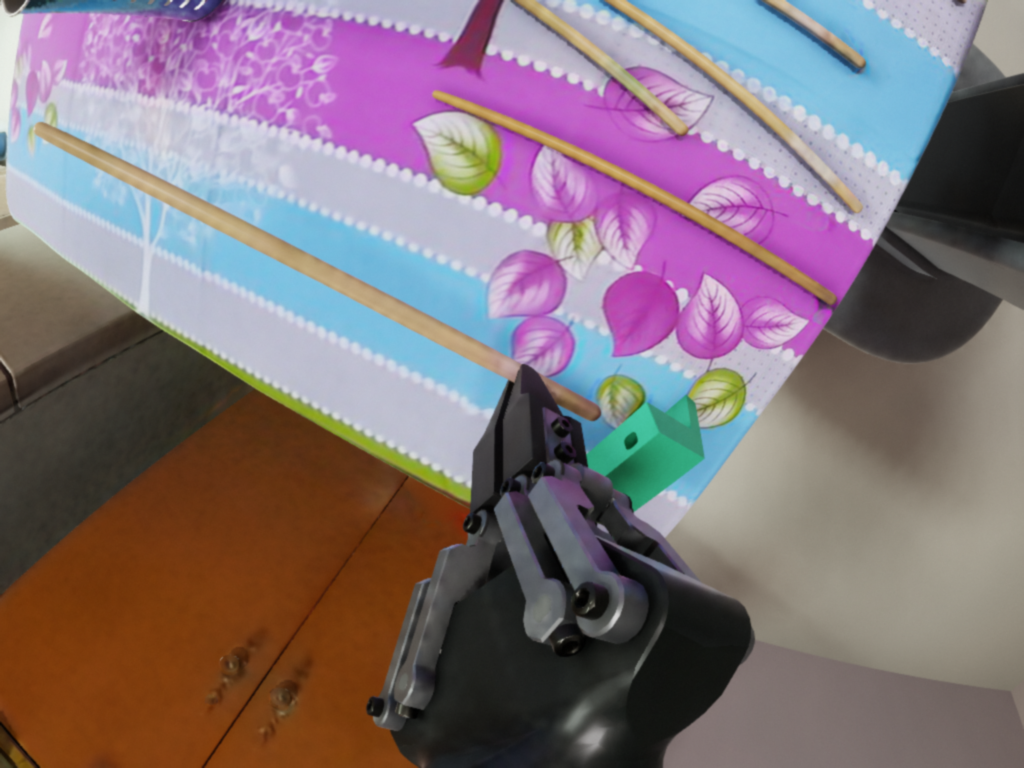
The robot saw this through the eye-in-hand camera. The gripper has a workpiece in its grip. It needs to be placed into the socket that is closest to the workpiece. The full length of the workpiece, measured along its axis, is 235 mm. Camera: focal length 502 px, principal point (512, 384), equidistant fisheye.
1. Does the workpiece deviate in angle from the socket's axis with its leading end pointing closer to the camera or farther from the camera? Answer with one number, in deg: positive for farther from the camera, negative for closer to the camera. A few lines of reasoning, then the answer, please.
Leading end at (598, 415)
50 mm back along its center line: (494, 360)
If it were straight, that would be at (496, 360)
The difference has a component of 1.5 px farther from the camera
At about 1.19 px/mm, that's 1.5 / 1.19 = 1.3 mm
Its back end leans asin(1.3 / 50) = 1° that way, so its leading end points closer to the camera
Final answer: -1
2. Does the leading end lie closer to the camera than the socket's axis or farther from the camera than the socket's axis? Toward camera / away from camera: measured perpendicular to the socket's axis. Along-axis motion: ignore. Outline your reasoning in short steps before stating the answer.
Leading end at (598, 415), socket at (630, 440)
Gap along the axis ≈ 30.8 mm
Pushed straight in, it lands at (647, 441)
Its miss has a component of 14.9 px closer to the camera
Scale that way ≈ 1.54 px/mm
Offset = 14.9 / 1.54 = 9.7 mm
Final answer: closer
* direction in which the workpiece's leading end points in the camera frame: [0.80, 0.41, 0.44]
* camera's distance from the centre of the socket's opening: 22.7 cm
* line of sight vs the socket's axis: 48 degrees
